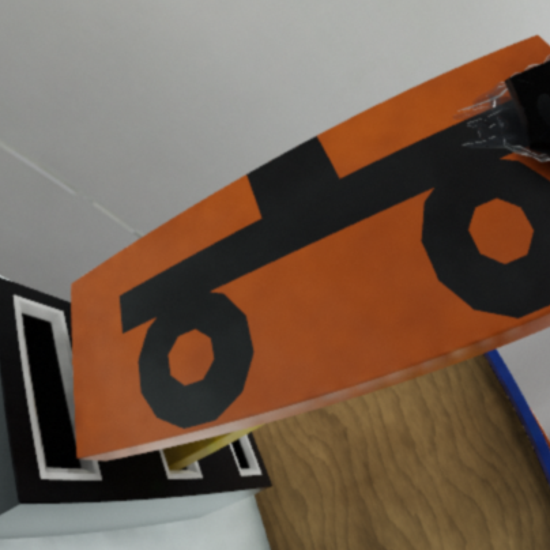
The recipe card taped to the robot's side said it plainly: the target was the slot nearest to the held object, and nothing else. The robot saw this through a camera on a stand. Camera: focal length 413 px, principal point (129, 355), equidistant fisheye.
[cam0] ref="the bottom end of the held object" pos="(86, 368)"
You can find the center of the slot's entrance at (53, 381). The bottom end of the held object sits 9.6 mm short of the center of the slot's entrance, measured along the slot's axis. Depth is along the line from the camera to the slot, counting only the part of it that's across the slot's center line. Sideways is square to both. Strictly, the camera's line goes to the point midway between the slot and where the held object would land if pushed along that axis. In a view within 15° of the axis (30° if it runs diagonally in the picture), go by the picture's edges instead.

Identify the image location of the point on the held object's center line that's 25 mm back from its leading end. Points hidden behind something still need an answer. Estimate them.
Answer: (197, 318)
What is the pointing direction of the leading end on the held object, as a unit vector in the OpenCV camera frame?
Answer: [-0.72, 0.31, 0.62]
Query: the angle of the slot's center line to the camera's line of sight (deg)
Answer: 48.2
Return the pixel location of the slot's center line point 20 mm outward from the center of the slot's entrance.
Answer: (118, 324)
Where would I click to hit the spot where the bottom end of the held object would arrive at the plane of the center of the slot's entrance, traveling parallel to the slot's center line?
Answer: (56, 392)
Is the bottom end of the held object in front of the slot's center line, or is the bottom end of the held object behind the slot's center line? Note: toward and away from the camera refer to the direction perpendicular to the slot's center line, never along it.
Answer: in front
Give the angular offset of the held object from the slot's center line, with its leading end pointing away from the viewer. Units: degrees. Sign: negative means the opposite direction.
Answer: 8.8
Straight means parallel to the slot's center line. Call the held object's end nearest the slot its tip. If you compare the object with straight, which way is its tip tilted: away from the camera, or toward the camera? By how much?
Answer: Away from the camera, 8.8 degrees
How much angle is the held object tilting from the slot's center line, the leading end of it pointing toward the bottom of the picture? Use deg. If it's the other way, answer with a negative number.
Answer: -10.7
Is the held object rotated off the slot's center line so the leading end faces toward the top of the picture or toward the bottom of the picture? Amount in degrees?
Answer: 10.7° up
